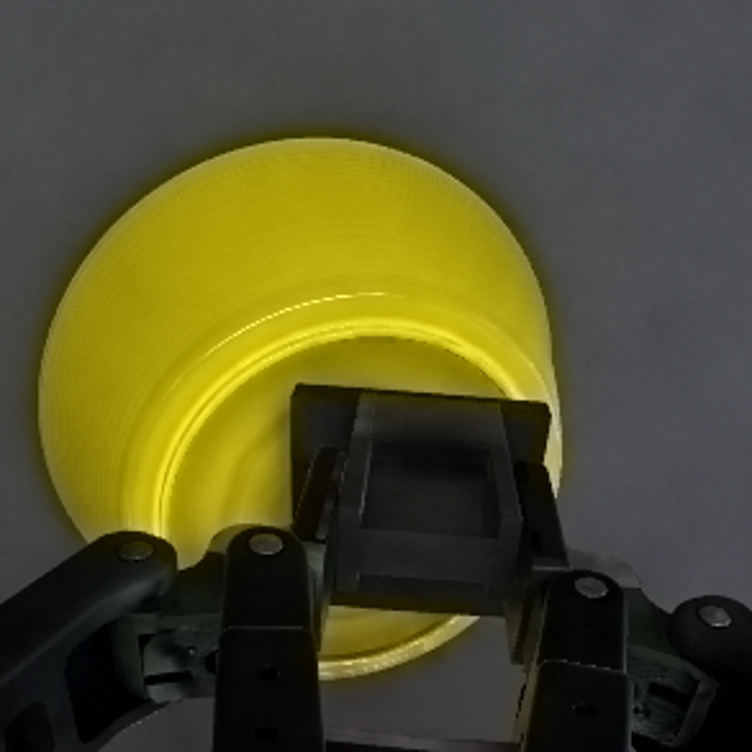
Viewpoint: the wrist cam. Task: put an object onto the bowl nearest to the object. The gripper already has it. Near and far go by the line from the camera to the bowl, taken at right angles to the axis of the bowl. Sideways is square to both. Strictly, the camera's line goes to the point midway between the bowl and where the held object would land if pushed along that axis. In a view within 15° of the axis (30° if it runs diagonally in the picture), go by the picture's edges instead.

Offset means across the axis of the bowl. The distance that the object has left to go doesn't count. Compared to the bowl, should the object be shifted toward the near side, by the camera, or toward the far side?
Toward the far side, 5 mm.
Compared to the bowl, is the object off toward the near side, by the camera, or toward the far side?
Toward the near side, 5 mm.
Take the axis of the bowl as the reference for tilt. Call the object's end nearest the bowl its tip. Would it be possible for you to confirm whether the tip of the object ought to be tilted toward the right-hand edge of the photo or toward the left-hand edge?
It ought to be tilted toward the left-hand edge.
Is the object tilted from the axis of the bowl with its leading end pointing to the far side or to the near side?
far side
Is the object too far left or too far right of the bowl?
right
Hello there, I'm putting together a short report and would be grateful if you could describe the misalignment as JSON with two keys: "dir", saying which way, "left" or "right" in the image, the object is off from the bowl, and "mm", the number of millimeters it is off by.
{"dir": "right", "mm": 13}
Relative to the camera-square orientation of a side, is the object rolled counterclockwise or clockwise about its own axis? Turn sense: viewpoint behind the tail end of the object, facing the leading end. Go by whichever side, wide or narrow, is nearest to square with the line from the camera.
clockwise
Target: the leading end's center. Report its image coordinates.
(412, 507)
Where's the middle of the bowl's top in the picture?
(357, 512)
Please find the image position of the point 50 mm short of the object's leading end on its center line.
(407, 637)
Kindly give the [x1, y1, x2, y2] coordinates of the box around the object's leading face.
[294, 382, 547, 612]
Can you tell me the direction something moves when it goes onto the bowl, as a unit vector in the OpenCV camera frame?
[-0.31, -0.43, 0.85]
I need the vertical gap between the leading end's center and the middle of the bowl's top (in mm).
16 mm
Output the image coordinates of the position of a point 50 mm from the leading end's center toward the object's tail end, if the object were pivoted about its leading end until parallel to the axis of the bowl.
(492, 635)
